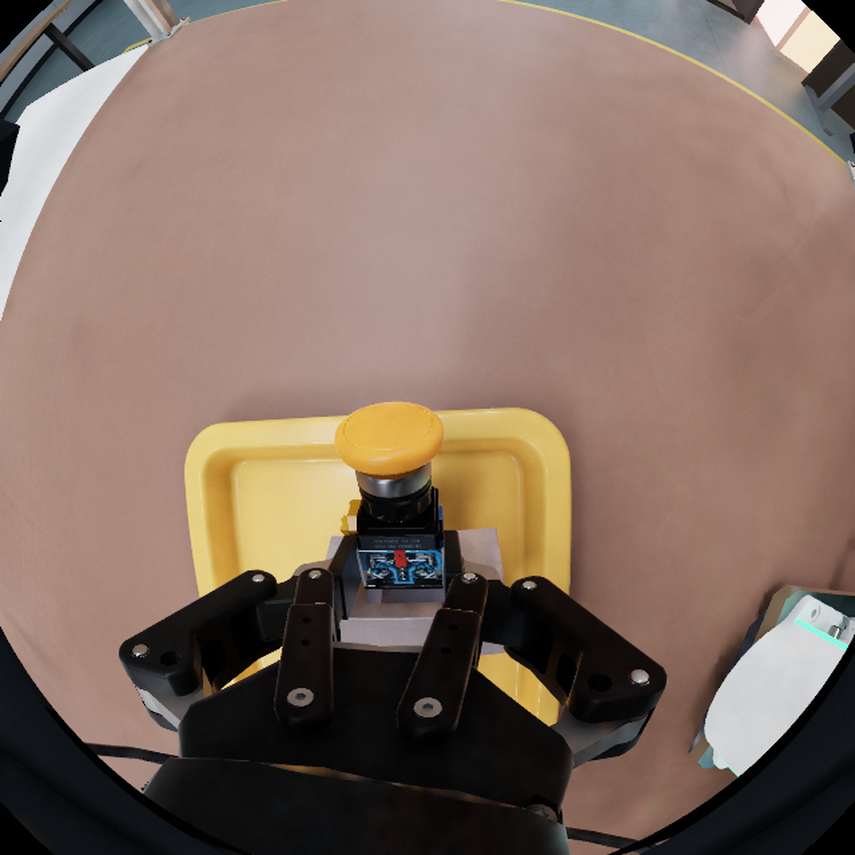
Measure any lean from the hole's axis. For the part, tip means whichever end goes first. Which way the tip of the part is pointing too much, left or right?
It points too much to the left.

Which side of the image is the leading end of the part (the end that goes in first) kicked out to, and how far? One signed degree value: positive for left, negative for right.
4°

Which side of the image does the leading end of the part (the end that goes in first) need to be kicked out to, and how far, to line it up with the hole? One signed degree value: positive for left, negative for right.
-4°

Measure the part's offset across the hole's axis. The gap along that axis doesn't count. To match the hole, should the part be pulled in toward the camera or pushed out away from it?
Pushed out
